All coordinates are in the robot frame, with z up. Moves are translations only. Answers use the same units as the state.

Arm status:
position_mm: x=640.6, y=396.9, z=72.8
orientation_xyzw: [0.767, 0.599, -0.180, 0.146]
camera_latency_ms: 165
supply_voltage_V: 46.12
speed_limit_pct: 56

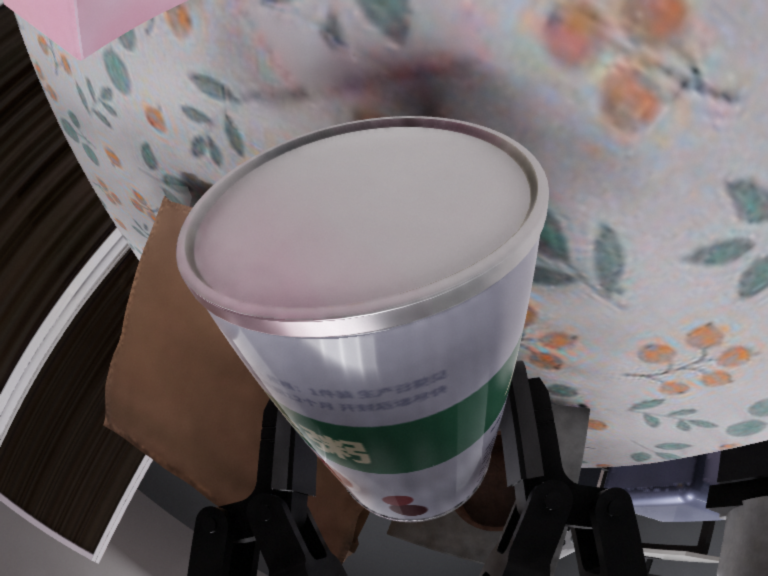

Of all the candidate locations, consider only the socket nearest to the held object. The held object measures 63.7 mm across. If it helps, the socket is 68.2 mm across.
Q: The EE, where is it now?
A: x=640.6, y=396.9, z=72.8
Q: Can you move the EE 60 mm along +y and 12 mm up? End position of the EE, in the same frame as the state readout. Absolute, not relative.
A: x=640.6, y=456.9, z=84.8
